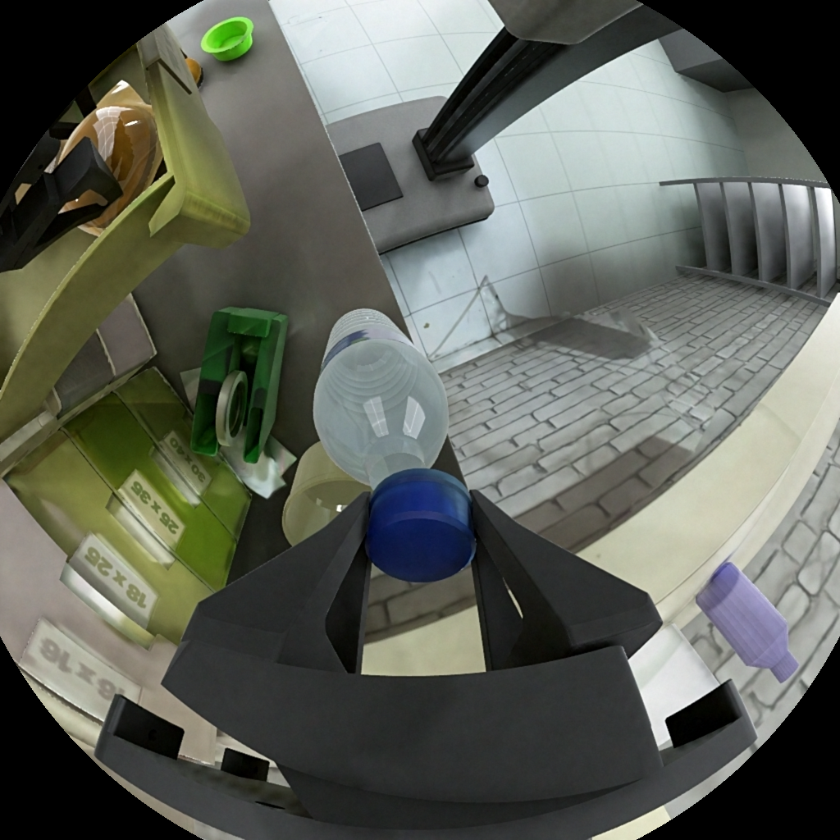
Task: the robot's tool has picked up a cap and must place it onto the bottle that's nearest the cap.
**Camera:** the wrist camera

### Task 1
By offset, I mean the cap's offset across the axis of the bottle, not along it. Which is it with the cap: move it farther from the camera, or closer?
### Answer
Move it farther from the camera, 8.9 mm.
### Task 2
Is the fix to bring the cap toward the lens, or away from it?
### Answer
Away from the lens, 8.9 mm.
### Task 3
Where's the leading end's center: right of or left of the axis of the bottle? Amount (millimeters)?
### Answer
right, 4.6 mm
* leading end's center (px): (420, 509)
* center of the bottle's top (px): (398, 478)
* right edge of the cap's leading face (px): (472, 501)
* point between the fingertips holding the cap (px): (420, 504)
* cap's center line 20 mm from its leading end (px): (420, 554)
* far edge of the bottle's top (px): (405, 499)
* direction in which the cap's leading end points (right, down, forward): [0.01, -0.45, 0.89]
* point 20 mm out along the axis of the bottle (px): (406, 507)
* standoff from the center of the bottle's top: 33.4 mm
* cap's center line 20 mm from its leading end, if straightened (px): (435, 552)
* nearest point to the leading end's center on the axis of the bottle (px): (413, 530)
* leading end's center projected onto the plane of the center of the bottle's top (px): (404, 459)
